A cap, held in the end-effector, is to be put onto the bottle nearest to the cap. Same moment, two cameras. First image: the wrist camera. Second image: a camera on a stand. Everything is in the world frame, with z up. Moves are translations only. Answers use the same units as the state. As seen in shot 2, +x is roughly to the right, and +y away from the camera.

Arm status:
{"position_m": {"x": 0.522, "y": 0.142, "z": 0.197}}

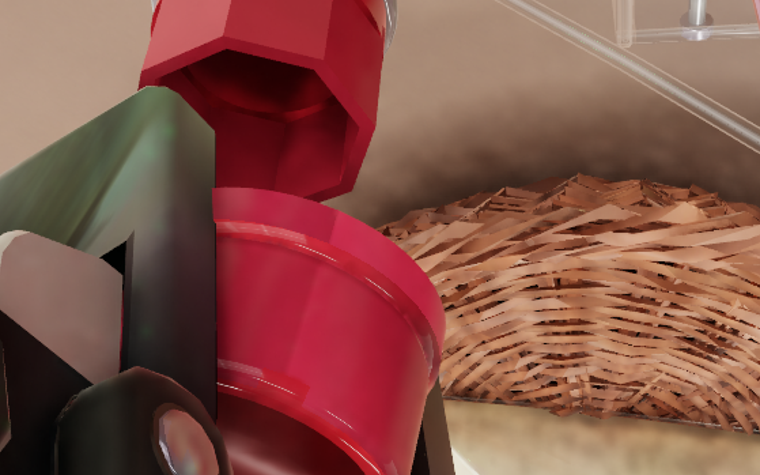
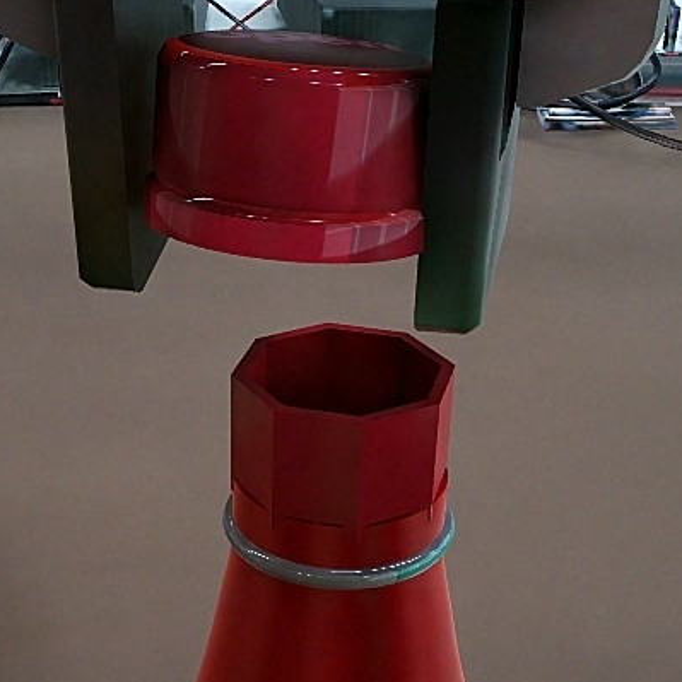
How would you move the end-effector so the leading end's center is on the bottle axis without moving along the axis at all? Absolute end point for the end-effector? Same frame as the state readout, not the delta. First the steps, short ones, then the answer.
Now at {"x": 0.522, "y": 0.142, "z": 0.197}
Move by {"x": 0.006, "y": 0.000, "z": 0.000}
x: 0.522 + 0.006 = 0.528
y: 0.142 + 0.000 = 0.142
z: 0.197 + 0.000 = 0.197
So: {"x": 0.528, "y": 0.142, "z": 0.197}

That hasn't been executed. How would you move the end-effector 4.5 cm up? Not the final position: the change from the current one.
{"x": 0.000, "y": 0.000, "z": 0.045}
